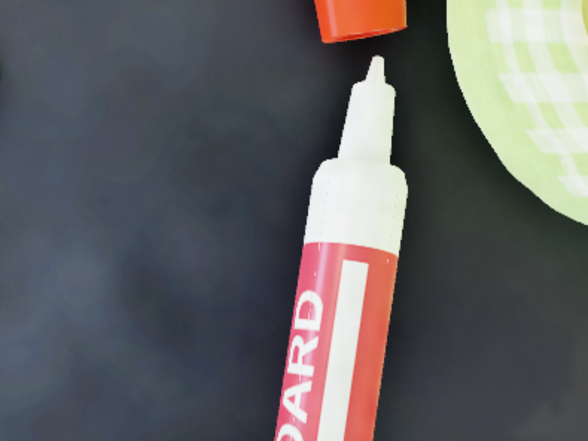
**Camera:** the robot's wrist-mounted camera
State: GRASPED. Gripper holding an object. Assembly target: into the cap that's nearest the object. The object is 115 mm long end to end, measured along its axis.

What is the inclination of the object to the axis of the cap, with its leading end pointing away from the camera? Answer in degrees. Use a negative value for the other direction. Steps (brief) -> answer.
If it were straight, the object would be seen about 88° from end-on
It's seen about 69° from end-on
Its tail end leans 88 - 69 = 19° towards the camera, so its leading end points away from the camera
Answer: +19
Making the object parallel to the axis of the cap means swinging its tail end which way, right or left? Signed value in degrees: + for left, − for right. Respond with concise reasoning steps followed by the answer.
Leading end at (378, 57)
50 mm back along its center line: (341, 313)
If it were straight, that would be at (407, 307)
The difference has a component of 63.2 px left
At about 5.15 px/mm, that's 63.2 / 5.15 = 12.3 mm
Its tail end leans asin(12.3 / 50) = 14° that way, so its leading end points right
Answer: -14
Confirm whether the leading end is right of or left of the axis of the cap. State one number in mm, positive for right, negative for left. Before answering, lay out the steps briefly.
Leading end at (378, 57), cap at (364, 34)
Gap along the axis ≈ 4.6 mm
Pushed straight in, it lands at (375, 32)
Its miss has a component of 11.7 px right
Scale that way ≈ 5.32 px/mm
Offset = 11.7 / 5.32 = 2.2 mm
Answer: +2.2
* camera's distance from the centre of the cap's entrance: 17.2 cm
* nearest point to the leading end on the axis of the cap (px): (366, 59)
